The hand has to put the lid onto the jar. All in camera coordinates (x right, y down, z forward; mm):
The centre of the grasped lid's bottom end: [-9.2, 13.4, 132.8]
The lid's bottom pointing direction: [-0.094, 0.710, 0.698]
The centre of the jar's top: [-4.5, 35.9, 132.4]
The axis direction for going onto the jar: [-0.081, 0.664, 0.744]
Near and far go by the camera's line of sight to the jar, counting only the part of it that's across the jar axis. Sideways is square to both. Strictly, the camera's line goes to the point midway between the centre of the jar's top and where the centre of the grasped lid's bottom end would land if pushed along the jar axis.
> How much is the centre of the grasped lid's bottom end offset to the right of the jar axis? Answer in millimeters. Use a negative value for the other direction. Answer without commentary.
-6.5

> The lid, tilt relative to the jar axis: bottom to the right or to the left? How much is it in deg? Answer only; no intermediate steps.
1° left

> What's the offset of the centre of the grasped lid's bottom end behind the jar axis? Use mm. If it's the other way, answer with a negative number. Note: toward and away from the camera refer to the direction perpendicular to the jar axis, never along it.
16.8

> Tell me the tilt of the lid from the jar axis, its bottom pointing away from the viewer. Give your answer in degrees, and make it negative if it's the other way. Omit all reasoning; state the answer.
-4
